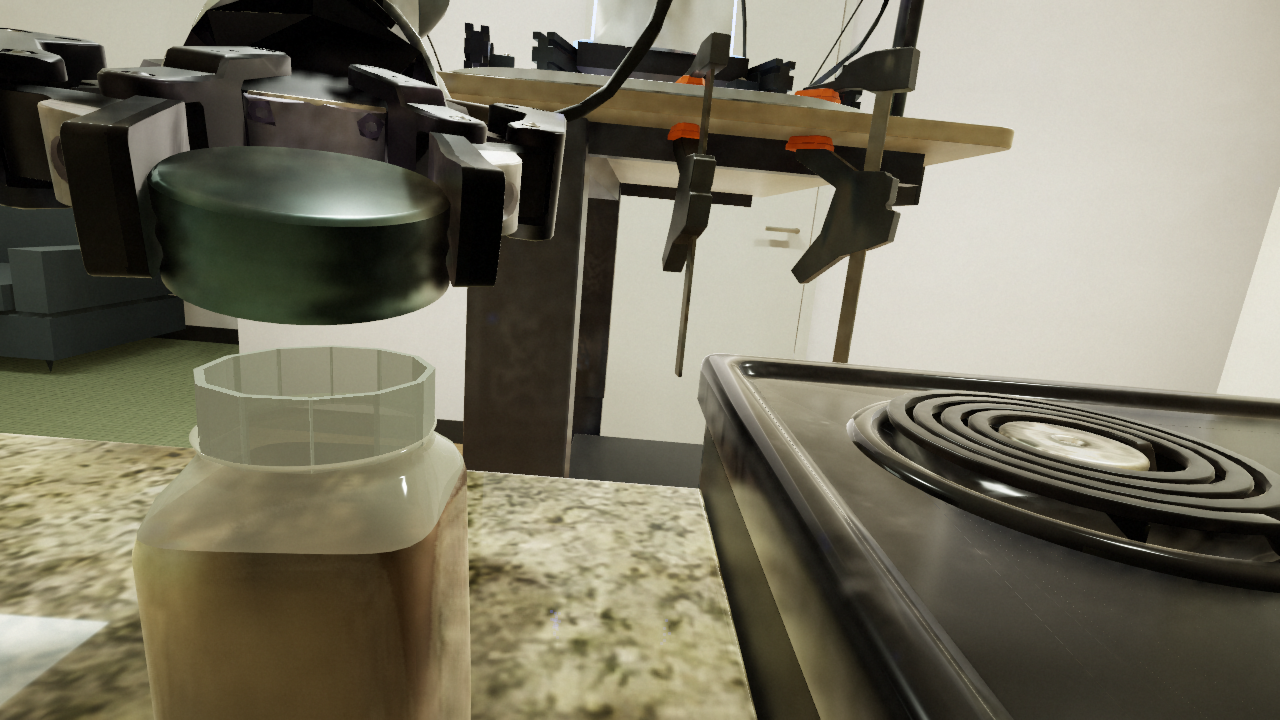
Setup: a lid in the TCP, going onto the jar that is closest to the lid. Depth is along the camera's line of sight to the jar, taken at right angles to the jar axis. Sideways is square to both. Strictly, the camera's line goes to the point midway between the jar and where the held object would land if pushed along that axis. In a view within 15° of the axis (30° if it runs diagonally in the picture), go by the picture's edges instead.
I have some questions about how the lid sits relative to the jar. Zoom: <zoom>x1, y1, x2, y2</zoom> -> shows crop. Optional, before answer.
<zoom>50, 90, 450, 490</zoom>
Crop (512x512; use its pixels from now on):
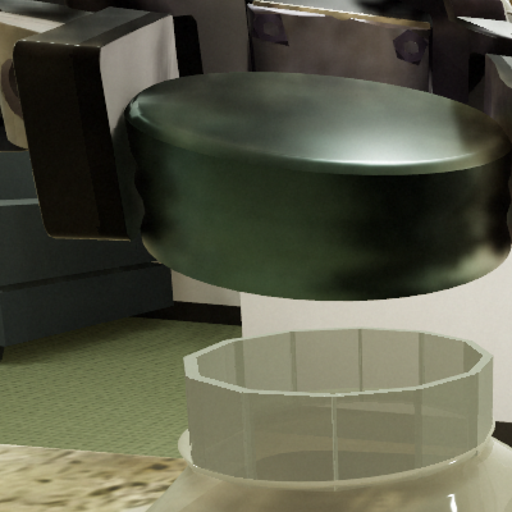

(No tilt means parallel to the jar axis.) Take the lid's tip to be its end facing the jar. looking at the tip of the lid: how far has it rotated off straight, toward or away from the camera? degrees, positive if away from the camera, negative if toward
+15.1°

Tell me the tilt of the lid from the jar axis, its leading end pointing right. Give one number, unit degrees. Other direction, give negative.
0.6

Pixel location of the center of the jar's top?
[349, 356]

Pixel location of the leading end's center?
[344, 231]

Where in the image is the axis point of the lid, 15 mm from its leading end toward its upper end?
[340, 121]

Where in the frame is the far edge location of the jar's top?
[348, 327]

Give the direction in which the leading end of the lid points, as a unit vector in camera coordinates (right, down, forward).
[-0.19, 0.88, 0.44]

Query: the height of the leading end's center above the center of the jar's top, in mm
17.8 mm

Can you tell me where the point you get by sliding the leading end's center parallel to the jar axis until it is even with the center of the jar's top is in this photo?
[347, 356]

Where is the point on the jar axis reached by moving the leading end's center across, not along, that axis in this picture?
[345, 231]

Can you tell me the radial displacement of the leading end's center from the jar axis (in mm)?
0.3 mm
